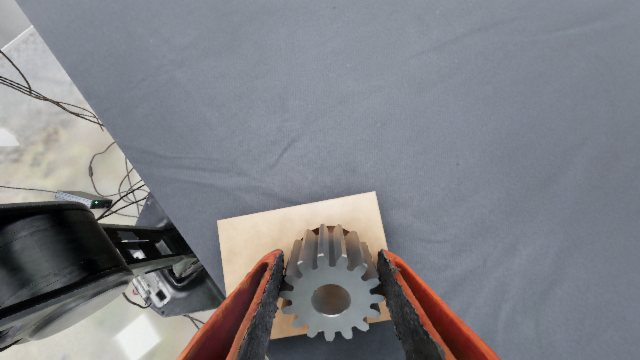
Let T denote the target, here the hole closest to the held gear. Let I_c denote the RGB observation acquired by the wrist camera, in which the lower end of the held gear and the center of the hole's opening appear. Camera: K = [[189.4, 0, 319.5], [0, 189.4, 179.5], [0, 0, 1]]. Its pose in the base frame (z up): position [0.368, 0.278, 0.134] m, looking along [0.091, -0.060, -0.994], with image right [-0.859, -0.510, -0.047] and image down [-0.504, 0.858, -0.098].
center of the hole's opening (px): (329, 264)
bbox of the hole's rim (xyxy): [292, 225, 368, 304]
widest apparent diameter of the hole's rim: 79 px
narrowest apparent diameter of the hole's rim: 76 px
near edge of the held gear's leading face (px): (329, 222)
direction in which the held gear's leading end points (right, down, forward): [0.03, -0.24, 0.97]
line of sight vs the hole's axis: 18°
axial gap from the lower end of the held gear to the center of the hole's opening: 10.1 mm
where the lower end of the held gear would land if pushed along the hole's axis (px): (329, 254)
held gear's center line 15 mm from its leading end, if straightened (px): (329, 270)

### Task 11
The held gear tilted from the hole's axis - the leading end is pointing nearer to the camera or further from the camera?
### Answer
nearer

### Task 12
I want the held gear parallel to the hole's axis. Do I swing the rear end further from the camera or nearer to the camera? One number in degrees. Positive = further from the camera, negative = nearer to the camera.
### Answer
-19

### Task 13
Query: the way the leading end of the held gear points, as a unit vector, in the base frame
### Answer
[0.18, -0.28, -0.94]

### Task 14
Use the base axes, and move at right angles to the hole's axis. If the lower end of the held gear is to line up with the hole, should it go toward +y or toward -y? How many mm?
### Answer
4.8 mm +y

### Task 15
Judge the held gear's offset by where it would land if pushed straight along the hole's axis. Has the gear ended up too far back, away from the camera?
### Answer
No

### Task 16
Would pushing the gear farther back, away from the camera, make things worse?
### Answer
No

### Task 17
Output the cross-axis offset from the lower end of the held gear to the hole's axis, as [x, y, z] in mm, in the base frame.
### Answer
[-2.9, 4.8, 0.0]

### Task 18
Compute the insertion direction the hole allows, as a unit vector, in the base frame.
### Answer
[0.00, 0.00, -1.00]
